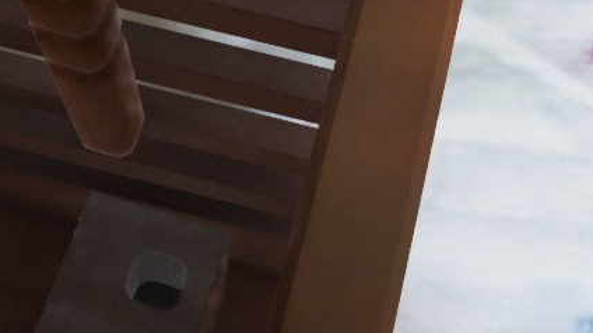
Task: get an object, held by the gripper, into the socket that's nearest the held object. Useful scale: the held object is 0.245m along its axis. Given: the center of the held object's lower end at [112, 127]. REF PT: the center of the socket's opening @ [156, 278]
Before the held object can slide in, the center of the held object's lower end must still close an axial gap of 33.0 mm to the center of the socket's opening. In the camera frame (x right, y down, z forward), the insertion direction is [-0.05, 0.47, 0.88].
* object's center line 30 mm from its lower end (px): [80, 33]
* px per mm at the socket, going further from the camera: 6.8
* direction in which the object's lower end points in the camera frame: [0.00, 0.33, 0.94]
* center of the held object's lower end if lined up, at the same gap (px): [152, 184]
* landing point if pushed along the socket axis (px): [122, 229]

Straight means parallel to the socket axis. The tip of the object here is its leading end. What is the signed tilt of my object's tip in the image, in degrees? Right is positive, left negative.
4°

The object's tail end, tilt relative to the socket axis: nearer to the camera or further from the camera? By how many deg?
nearer, 8°

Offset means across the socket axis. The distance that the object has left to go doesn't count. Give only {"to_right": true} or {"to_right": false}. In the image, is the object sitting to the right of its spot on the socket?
{"to_right": false}

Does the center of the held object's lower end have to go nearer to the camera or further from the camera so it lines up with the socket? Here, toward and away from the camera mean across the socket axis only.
nearer

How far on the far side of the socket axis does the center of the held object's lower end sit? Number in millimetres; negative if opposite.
8
